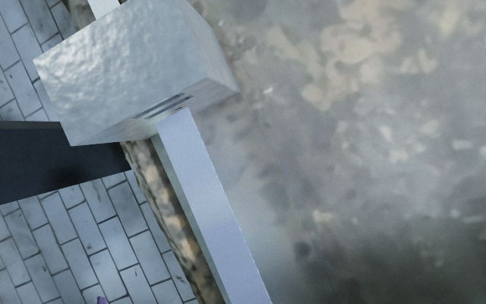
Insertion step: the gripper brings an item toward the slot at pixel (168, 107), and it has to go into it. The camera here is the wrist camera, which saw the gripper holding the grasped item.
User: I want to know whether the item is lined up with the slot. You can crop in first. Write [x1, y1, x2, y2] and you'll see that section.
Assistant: [70, 60, 290, 280]
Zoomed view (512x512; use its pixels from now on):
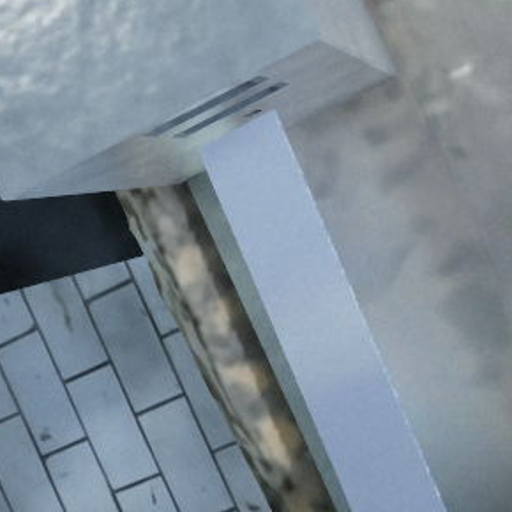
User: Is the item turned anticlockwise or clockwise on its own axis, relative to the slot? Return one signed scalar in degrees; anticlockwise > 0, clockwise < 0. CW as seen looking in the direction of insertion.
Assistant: 5
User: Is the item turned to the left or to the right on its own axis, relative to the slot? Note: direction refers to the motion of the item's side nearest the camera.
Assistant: left
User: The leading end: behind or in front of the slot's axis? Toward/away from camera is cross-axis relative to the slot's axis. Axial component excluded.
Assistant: in front
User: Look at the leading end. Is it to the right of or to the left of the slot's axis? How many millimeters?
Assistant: 0.6 mm left
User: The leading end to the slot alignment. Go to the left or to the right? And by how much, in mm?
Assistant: 0.6 mm right
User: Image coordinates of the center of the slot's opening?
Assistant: [230, 110]
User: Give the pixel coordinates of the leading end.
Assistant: [235, 129]
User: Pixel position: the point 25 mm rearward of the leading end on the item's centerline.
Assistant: [282, 240]
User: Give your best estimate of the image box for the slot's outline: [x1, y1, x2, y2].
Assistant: [179, 86, 280, 133]
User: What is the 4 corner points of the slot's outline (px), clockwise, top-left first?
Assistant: [179, 133], [272, 86], [280, 88], [191, 133]
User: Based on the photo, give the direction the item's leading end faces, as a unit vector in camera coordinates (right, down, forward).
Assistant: [-0.39, -0.92, 0.00]
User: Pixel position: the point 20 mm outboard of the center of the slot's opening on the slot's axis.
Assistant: [267, 195]
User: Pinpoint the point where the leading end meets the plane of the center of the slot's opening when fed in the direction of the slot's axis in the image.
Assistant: [224, 104]
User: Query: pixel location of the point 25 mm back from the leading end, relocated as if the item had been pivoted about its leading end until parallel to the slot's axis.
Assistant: [283, 240]
